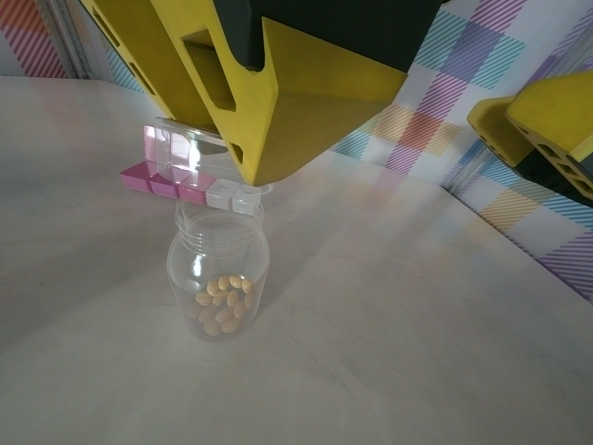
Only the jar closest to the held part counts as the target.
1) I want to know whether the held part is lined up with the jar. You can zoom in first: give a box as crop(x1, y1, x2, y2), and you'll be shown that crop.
crop(130, 130, 320, 320)
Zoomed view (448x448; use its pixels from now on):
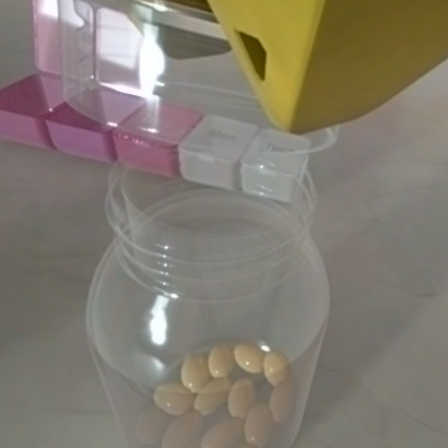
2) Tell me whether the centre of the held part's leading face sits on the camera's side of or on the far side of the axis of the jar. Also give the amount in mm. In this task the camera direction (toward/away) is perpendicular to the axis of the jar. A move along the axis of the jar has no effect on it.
far side, 0.2 mm
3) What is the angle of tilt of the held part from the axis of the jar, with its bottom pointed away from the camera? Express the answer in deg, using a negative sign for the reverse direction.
-14
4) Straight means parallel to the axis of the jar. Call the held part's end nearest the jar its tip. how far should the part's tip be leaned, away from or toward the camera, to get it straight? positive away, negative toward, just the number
+14°
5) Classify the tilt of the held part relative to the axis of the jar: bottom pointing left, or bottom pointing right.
left
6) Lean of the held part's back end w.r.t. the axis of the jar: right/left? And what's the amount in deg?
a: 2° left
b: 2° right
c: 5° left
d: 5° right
d
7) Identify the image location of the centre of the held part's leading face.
(217, 112)
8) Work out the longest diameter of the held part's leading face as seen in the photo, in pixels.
277 px
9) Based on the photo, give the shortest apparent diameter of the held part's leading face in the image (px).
62 px
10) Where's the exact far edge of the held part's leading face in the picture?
(215, 88)
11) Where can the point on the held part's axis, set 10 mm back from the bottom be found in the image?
(223, 47)
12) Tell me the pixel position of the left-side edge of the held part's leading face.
(67, 87)
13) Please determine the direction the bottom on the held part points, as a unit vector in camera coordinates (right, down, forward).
[-0.25, 0.88, 0.39]
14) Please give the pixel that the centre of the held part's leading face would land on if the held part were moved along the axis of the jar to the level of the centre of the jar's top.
(218, 174)
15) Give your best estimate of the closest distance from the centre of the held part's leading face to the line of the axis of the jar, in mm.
0.3 mm
